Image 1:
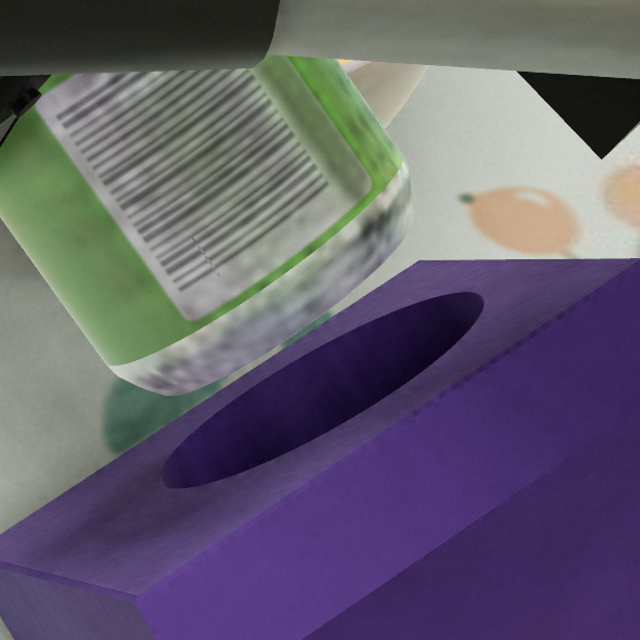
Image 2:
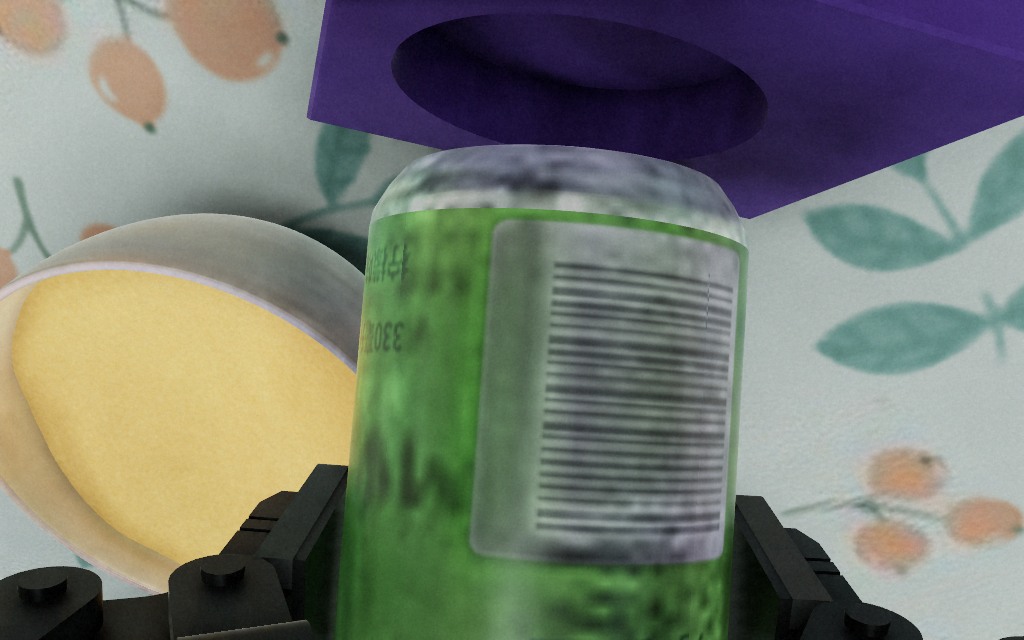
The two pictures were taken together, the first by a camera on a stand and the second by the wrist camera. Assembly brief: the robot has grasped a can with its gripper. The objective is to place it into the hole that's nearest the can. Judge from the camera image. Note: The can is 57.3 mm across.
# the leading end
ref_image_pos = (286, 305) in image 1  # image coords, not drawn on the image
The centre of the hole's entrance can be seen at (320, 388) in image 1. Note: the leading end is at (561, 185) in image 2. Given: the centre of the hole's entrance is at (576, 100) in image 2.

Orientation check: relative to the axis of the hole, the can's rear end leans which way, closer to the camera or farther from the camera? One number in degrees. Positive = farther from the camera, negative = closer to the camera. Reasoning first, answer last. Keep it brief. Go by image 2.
If it were straight, the can would be seen about 74° from end-on
It's seen about 77° from end-on
Its rear end leans 77 - 74 = 3° farther from the camera, so its leading end points closer to the camera
Final answer: +3
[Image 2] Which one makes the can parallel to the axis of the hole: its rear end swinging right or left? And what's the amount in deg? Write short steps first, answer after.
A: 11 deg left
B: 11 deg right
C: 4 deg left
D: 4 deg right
Leading end at (561, 185)
50 mm back along its center line: (538, 513)
If it were straight, that would be at (512, 512)
The difference has a component of 25.3 px right
At about 6.72 px/mm, that's 25.3 / 6.72 = 3.8 mm
Its rear end leans asin(3.8 / 50) = 4° that way, so its leading end points left
Final answer: C
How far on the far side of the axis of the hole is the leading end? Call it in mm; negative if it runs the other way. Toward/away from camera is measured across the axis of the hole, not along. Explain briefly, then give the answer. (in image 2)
Image 2: leading end at (561, 185), hole at (576, 100)
Image 1: leading end at (286, 305), hole at (320, 388)
Let g be the gap along the axis, d the offset away from image 2's camera, and s the offset to the right in image 2
s ≈ -0.4 mm
In image 2 it looks 12.9 mm out along the axis: 0.94 g + 0.35 d = 12.9
In image 1 it looks 1.8 mm across the axis (right is positive): -0.54 d - 0.84 s = 1.8
Solving: g = 14.7 mm, d = -2.7 mm
Final answer: -2.7
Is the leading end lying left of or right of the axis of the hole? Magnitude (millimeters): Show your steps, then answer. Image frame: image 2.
Leading end at (561, 185), hole at (576, 100)
Gap along the axis ≈ 14.9 mm
Pushed straight in, it lands at (575, 94)
Its miss has a component of 2.5 px left
Scale that way ≈ 6.35 px/mm
Offset = 2.5 / 6.35 = 0.4 mm
Final answer: 0.4 mm left
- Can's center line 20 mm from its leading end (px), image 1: (214, 203)
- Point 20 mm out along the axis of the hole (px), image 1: (259, 281)
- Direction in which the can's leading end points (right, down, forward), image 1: [0.56, 0.80, 0.22]
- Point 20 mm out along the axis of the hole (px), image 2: (558, 222)
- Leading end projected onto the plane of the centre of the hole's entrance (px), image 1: (332, 385)
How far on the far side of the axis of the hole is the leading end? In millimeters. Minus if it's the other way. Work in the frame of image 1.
-2.1
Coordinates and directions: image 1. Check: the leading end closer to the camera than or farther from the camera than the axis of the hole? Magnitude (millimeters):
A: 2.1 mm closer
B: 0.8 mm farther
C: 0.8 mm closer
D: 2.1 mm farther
A
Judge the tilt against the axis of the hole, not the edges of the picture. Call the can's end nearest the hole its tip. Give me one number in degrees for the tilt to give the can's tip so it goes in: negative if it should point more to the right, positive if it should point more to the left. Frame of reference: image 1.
+5°
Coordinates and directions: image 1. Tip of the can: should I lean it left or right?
Left.
